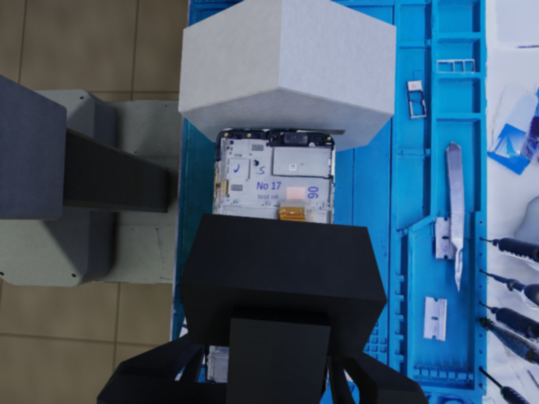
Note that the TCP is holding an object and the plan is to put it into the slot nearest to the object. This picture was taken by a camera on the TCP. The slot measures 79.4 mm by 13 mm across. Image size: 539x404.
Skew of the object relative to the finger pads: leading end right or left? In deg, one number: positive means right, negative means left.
-2

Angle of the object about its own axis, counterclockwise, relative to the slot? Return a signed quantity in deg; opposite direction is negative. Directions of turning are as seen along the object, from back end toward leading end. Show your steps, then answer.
Across its leading end, its midline runs from (225, 128) to (326, 132)
Matched to the slot, that would run from (226, 129) to (326, 130)
So it's rolled about 5° clockwise
=> -5
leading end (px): (275, 130)
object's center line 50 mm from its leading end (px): (272, 209)
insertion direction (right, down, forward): [0.05, -1.00, 0.06]
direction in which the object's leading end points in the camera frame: [0.04, -1.00, 0.05]
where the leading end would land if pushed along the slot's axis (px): (276, 124)
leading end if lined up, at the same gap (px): (285, 136)
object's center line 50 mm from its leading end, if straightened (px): (272, 209)
